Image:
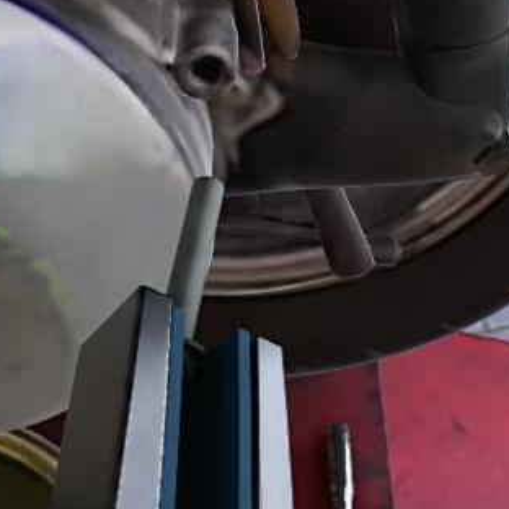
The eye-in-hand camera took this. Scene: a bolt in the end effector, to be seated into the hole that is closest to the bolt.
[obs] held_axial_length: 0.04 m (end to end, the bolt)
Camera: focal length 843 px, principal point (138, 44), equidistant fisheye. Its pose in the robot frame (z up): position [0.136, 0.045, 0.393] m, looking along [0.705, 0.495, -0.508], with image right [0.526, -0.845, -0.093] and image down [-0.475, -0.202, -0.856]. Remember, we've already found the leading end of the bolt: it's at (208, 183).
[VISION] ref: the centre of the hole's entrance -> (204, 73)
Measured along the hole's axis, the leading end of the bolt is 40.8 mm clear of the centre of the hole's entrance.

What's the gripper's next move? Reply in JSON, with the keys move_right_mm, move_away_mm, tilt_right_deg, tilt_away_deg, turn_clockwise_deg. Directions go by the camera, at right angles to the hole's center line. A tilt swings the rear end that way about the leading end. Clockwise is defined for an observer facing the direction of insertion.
{"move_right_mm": -2.2, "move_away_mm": 2.4, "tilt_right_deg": 7, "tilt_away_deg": -14, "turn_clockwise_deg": 0}
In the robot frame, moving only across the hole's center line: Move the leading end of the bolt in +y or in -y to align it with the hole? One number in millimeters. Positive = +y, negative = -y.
2.2
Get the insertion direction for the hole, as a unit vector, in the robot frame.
[0.90, 0.44, 0.00]
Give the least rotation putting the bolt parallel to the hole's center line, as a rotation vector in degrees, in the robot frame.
[-6, 12, 9]
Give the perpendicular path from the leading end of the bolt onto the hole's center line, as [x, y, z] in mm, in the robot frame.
[-1.1, 2.2, -2.2]
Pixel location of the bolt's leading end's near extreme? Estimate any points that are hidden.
(208, 174)
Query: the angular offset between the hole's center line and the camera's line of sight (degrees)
33°
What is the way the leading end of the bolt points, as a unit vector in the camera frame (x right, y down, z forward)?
[0.22, -0.69, 0.69]
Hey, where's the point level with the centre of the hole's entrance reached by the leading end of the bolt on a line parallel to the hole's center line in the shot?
(215, 65)
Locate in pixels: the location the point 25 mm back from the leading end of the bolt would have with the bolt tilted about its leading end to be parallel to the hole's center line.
(202, 283)
